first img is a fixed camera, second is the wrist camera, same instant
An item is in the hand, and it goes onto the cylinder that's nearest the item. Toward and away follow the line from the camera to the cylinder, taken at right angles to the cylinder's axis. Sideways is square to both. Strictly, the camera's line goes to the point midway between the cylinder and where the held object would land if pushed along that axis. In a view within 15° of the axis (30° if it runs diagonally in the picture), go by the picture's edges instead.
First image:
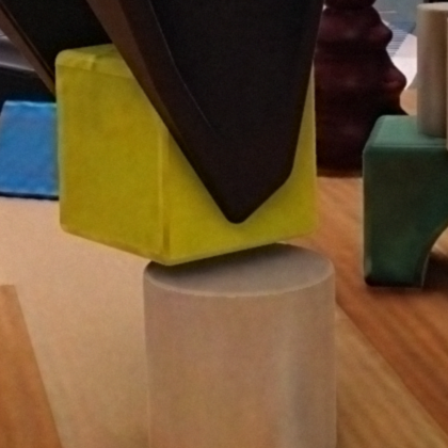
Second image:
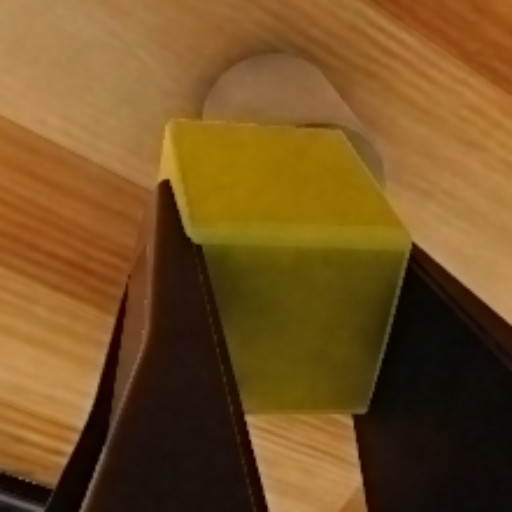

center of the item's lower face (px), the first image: (187, 234)
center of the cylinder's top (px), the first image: (238, 264)
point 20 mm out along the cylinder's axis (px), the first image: (234, 134)
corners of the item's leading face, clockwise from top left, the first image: (57, 233), (207, 203), (320, 234), (164, 268)
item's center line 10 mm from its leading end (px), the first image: (185, 171)
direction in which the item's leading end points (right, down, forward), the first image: [0.05, 0.97, 0.26]
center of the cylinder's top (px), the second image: (310, 195)
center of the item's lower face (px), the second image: (241, 201)
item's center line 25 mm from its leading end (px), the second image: (278, 309)
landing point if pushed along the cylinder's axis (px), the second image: (239, 193)
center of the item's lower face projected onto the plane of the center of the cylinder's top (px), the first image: (187, 247)
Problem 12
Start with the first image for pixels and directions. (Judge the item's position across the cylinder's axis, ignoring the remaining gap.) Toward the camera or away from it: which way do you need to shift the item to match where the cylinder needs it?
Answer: Toward
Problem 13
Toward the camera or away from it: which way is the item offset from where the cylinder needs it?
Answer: Away
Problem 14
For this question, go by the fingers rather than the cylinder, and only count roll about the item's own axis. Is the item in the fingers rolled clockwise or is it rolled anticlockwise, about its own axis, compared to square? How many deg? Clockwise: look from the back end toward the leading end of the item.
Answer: anticlockwise, 5°
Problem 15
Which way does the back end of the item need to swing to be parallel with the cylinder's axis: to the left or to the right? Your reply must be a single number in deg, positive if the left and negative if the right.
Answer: 0
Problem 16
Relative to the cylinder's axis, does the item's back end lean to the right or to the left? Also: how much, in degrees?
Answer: 0°
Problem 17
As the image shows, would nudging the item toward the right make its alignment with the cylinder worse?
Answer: No
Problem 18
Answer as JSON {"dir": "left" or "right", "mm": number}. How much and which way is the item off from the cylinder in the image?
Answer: {"dir": "left", "mm": 8}
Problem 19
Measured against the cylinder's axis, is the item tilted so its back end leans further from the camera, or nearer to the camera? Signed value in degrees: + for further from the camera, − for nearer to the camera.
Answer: 1
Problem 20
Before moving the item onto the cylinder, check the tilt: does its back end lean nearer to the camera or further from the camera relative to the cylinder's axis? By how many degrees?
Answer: further, 1°
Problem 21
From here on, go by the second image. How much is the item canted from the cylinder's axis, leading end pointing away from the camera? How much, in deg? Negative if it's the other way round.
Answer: 1
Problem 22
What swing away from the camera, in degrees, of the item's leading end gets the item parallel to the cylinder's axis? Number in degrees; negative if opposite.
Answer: -1
